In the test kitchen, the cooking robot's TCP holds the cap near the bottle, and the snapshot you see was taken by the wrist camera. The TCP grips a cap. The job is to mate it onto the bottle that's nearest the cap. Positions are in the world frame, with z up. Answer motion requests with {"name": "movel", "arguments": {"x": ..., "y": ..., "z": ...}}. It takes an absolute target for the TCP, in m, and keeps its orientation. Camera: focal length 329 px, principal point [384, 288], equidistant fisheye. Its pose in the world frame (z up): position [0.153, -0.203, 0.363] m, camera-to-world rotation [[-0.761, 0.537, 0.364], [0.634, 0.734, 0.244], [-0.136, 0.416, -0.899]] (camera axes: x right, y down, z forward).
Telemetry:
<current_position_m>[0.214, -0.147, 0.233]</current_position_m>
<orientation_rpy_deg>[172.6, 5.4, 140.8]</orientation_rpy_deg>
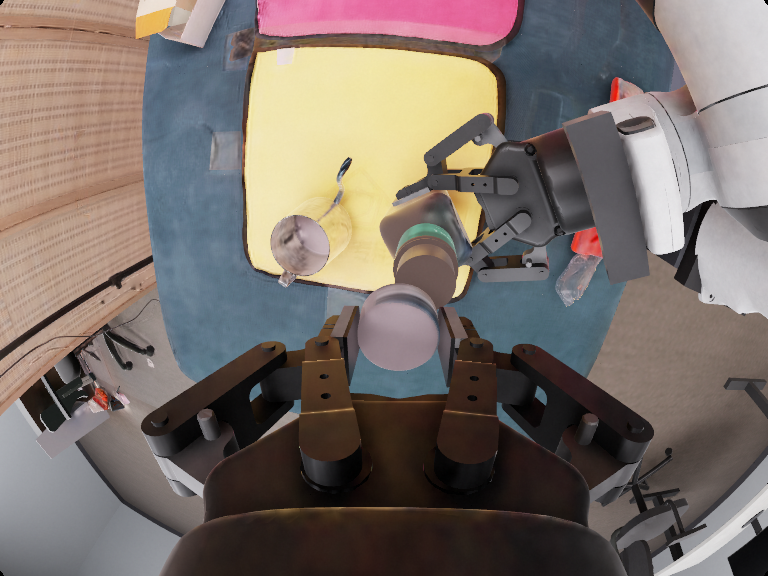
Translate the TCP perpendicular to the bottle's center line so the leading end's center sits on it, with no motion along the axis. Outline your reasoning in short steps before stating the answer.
Now at [0.214, -0.147, 0.233]
Move by [-0.020, -0.004, 0.000]
x: 0.214 - 0.020 = 0.194
y: -0.147 - 0.004 = -0.151
z: 0.233 + 0.000 = 0.233
Final answer: {"name": "movel", "arguments": {"x": 0.194, "y": -0.151, "z": 0.233}}

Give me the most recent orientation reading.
[172.6, 5.4, 140.8]
